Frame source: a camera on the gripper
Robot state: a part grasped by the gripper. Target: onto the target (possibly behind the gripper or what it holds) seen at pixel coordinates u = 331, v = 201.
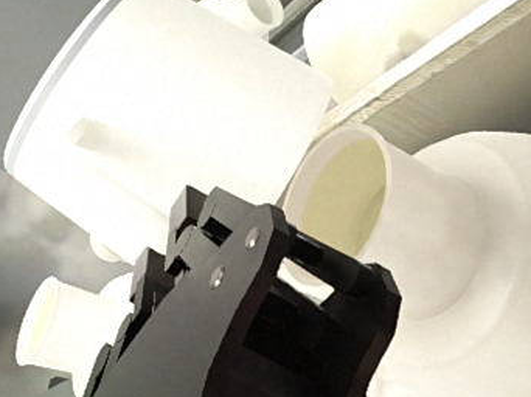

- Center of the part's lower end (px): [259, 187]
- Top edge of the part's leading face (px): [327, 79]
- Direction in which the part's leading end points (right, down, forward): [0.83, 0.55, 0.07]
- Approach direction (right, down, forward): [0.80, 0.41, 0.44]
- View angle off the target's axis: 55°
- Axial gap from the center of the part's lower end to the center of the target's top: 29 mm
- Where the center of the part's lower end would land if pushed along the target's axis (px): [321, 213]
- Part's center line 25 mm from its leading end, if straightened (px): [198, 161]
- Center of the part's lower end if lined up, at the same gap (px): [268, 174]

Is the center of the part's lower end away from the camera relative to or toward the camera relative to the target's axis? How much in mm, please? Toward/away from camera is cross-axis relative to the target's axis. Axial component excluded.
3 mm away

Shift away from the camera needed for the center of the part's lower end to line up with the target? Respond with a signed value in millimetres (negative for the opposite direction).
-3

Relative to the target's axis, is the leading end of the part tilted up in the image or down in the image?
Down

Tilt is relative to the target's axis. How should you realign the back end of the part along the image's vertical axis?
Tilt it down

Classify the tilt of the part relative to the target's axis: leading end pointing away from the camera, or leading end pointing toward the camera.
Toward

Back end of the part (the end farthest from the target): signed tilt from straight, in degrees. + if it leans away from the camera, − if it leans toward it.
21°
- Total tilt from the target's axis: 23°
